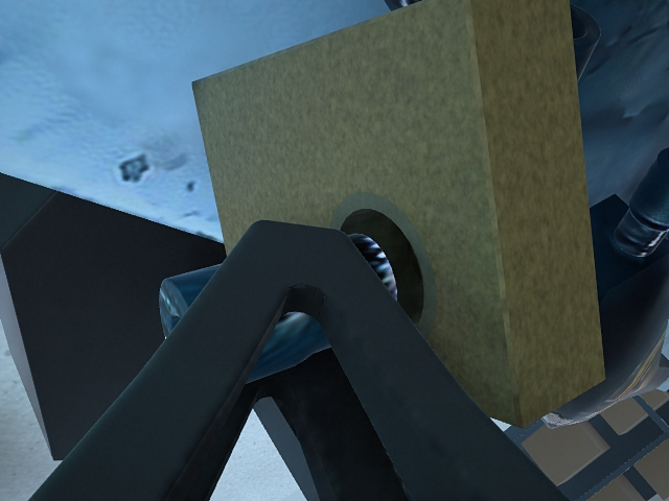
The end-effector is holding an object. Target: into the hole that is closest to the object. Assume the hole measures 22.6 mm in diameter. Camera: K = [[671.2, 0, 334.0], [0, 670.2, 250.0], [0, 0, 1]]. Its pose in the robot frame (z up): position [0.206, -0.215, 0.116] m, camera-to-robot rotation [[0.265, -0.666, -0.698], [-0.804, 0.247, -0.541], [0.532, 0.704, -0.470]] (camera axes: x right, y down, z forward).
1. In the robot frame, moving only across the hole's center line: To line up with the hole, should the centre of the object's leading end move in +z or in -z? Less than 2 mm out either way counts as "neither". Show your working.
Move down in the image ≈ -0.4 mm, along [-0.50, 0.00, 0.87]
Move away from the camera ≈ -0.2 mm, along [-0.87, 0.00, -0.50]
z: -0.4 × 0.87 + -0.2 × -0.5 = -0.2 mm
Answer: neither
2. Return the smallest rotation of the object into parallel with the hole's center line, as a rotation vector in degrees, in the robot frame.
[3, 0, -2]
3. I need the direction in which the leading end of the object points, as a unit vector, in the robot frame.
[0.03, -1.00, 0.05]
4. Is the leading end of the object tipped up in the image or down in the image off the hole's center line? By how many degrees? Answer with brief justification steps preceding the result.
Leading end at (368, 280)
10 mm back along its center line: (316, 296)
If it were straight, that would be at (318, 297)
The difference has a component of 1.6 px up in the image
At about 6.32 px/mm, that's 1.6 / 6.32 = 0.3 mm
Its tail end leans asin(0.3 / 10) = 2° that way, so its leading end points down in the image
Answer: down, 2°
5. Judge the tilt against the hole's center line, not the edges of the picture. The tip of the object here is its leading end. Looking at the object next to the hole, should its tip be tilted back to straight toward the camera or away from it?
Its tip should be tilted back away from the camera.
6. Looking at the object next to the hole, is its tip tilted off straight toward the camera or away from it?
Its tip is tilted off toward the camera.
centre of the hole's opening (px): (376, 274)
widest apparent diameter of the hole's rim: 136 px
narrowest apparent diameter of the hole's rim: 79 px
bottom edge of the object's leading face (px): (383, 327)
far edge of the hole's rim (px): (342, 286)
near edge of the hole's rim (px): (417, 260)
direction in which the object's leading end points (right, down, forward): [0.84, -0.23, 0.49]
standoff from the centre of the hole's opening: 2.0 mm
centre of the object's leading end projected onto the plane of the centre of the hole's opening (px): (377, 277)
